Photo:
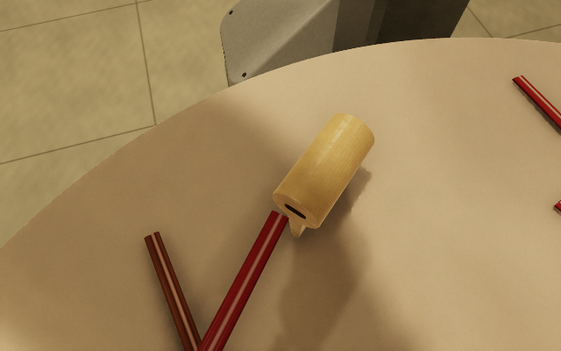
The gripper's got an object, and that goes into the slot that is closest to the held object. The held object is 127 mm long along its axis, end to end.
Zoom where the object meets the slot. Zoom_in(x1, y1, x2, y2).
zoom_in(190, 160, 340, 310)
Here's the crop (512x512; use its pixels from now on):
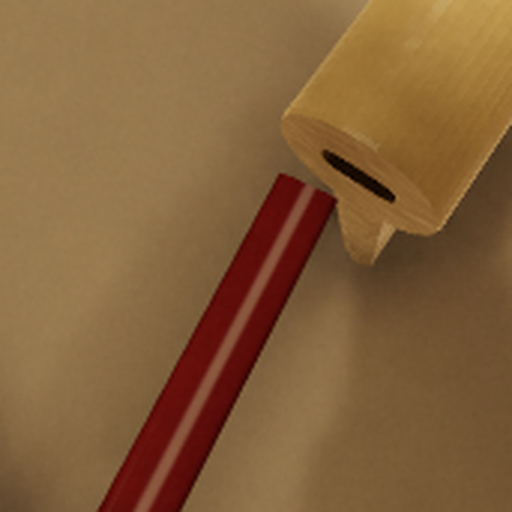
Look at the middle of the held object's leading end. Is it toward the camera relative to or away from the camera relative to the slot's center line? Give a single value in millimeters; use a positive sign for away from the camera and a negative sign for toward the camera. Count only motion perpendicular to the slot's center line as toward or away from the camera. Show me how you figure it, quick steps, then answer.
Leading end at [308, 187], slot at [358, 176]
Gap along the axis ≈ 4.3 mm
Pushed straight in, it lands at [334, 151]
Its miss has a component of 6.5 px toward the camera
Scale that way ≈ 3.17 px/mm
Offset = 6.5 / 3.17 = 2.1 mm
Final answer: -2.1
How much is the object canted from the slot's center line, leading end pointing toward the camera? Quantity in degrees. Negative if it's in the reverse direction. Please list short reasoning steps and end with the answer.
If it were straight, the object would be seen about 75° from end-on
It's seen about 71° from end-on
Its rear end leans 75 - 71 = 4° toward the camera, so its leading end points away from the camera
Final answer: -4
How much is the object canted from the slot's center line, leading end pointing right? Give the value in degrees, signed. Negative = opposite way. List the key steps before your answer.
Leading end at [308, 187]
20 mm back along its center line: [203, 386]
If it were straight, that would be at [174, 370]
The difference has a component of 33.3 px right
At about 11.81 px/mm, that's 33.3 / 11.81 = 2.8 mm
Its rear end leans asin(2.8 / 20) = 8° that way, so its leading end points left
Final answer: -8
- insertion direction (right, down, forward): [0.57, -0.74, 0.35]
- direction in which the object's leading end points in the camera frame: [0.44, -0.79, 0.43]
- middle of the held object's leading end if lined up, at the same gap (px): [332, 212]
